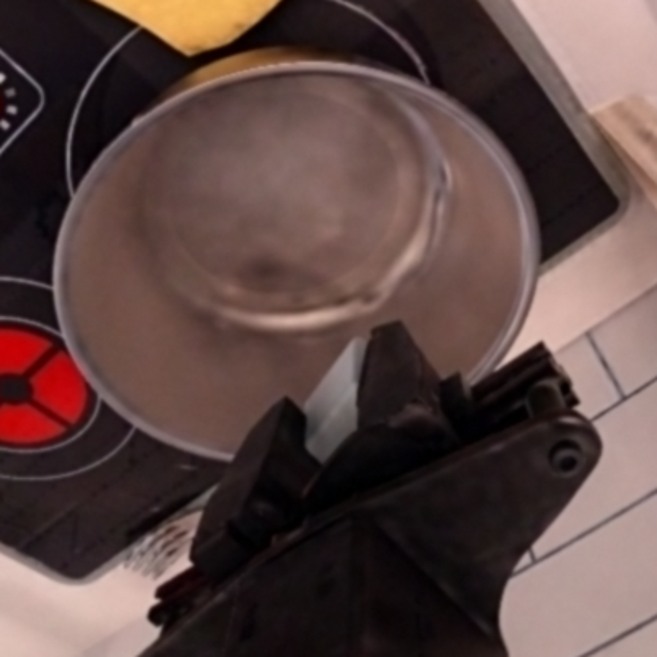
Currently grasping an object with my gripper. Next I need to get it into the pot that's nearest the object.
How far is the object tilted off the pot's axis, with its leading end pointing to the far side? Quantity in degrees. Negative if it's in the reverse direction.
15
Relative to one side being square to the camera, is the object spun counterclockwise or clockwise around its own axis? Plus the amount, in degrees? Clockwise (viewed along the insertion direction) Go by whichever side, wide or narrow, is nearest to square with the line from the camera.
clockwise, 35 degrees
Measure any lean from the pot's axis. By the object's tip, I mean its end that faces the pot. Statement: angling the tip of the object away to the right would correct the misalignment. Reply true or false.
false
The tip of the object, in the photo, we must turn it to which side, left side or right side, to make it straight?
left
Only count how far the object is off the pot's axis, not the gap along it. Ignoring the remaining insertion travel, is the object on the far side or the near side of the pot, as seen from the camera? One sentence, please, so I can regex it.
It is on the far side.
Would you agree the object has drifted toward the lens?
No
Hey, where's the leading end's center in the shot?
[369, 393]
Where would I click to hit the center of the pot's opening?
[302, 297]
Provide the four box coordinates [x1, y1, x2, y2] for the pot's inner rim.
[67, 76, 528, 458]
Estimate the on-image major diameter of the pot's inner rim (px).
464 px
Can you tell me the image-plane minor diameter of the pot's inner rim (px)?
378 px
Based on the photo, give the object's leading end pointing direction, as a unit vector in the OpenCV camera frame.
[0.01, -0.48, 0.88]
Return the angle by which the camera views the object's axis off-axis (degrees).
30 degrees
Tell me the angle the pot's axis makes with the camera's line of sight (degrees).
37 degrees
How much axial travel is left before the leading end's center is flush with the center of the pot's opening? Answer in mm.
9.7 mm
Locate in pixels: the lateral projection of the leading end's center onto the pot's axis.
[307, 322]
